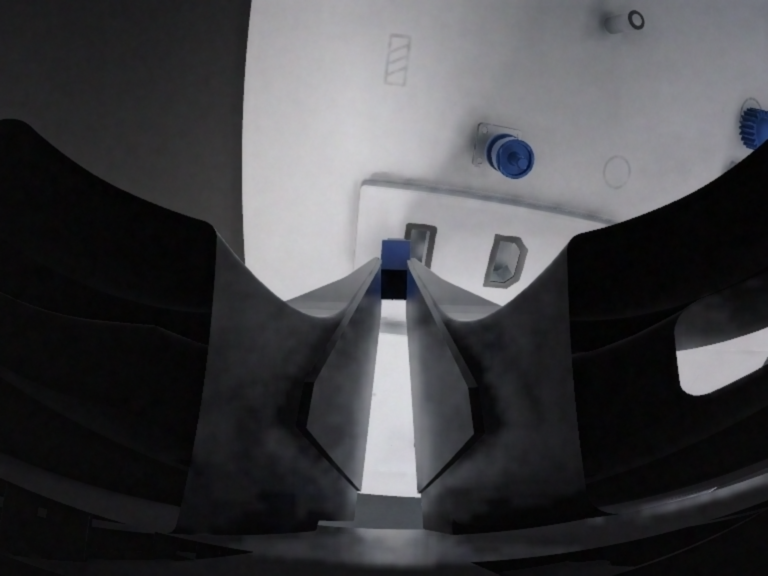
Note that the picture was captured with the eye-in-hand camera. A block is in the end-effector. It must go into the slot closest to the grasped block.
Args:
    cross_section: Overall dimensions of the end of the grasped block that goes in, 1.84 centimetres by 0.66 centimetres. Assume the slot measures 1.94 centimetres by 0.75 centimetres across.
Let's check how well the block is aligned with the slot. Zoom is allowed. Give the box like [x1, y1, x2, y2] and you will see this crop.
[360, 180, 510, 330]
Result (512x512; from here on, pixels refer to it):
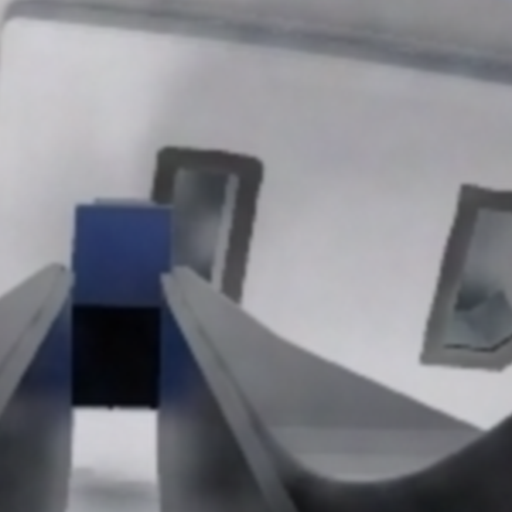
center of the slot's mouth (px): [196, 249]
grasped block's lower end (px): [122, 281]
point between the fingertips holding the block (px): [112, 300]
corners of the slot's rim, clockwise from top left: [176, 167], [241, 175], [215, 327], [153, 320]
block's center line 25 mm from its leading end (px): [119, 353]
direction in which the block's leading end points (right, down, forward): [0.04, -0.32, 0.95]
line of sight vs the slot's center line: 23 degrees
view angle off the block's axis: 15 degrees

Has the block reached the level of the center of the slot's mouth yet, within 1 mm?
no
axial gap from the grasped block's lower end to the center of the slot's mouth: 10.3 mm
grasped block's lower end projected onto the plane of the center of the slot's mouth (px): [122, 244]

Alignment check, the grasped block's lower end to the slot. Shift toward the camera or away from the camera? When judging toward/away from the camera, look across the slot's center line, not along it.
away

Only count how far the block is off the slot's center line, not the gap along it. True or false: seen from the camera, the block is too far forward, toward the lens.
True

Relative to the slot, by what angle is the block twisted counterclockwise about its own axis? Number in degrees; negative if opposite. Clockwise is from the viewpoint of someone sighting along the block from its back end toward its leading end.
+6

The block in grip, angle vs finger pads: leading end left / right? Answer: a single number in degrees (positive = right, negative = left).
0

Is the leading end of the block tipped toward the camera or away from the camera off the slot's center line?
away

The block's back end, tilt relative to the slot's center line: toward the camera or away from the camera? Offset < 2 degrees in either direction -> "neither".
toward
